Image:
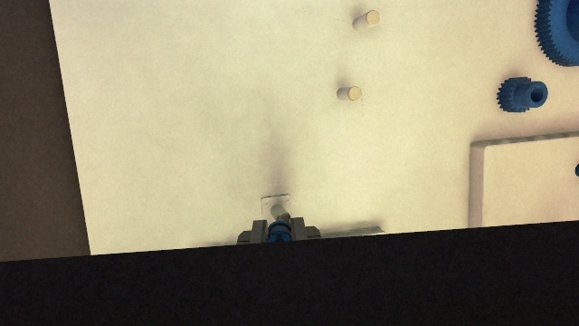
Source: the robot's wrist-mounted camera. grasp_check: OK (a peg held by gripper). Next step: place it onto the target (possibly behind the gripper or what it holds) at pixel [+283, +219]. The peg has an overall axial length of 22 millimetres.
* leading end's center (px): (279, 232)
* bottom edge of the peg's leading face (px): (280, 245)
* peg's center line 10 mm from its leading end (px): (279, 239)
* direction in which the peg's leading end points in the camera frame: [-0.02, -0.19, 0.98]
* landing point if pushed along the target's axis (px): (278, 230)

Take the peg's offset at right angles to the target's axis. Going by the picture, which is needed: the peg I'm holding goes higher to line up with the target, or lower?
higher

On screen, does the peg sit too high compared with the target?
No

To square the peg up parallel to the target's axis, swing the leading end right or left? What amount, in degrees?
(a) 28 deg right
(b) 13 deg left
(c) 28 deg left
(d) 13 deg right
b

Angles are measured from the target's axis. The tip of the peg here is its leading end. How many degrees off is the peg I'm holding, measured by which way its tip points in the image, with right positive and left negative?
13°

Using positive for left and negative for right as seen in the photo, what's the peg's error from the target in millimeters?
+3 mm
